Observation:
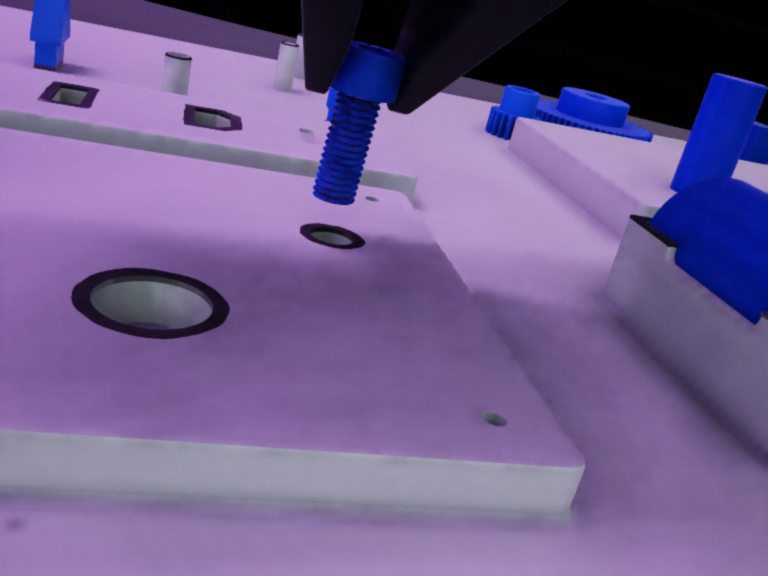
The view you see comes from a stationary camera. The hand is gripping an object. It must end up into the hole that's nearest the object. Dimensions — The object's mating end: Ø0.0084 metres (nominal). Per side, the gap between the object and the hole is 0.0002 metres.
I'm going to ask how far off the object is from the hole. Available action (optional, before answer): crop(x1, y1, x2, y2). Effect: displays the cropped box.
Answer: crop(170, 20, 480, 330)
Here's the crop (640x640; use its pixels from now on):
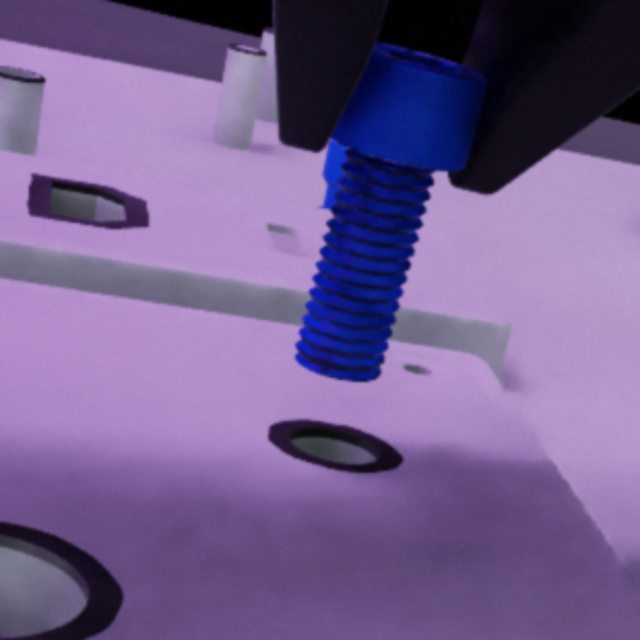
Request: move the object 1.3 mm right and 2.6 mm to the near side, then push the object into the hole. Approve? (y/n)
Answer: No. That move goes the wrong way. Move the object 1.3 mm right and 2.6 mm to the far side. Then guide it straight in.
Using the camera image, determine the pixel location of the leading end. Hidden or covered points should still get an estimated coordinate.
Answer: (336, 366)
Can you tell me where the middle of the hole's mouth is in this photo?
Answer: (334, 445)
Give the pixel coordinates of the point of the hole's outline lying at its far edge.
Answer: (337, 430)
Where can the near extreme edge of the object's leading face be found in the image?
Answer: (333, 378)
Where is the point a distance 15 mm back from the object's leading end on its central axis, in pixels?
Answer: (374, 206)
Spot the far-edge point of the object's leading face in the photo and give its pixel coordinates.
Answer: (339, 353)
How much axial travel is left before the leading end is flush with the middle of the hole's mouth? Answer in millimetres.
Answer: 8.5 mm
